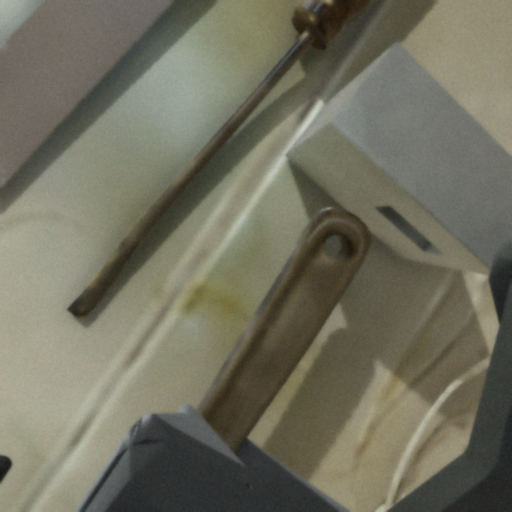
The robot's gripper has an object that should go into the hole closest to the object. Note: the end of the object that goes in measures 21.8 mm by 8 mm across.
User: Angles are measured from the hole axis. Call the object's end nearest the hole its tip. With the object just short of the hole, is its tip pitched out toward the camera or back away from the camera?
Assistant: Out toward the camera
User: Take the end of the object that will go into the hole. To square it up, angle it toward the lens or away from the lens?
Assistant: Away from the lens
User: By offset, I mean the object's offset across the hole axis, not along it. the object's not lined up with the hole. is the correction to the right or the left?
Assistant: to the right
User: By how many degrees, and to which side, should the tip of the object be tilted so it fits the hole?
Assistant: 6° to the right
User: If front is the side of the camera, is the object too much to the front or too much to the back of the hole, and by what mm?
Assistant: Too much to the front, 13.5 mm.
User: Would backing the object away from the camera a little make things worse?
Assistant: No
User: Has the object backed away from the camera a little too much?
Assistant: No
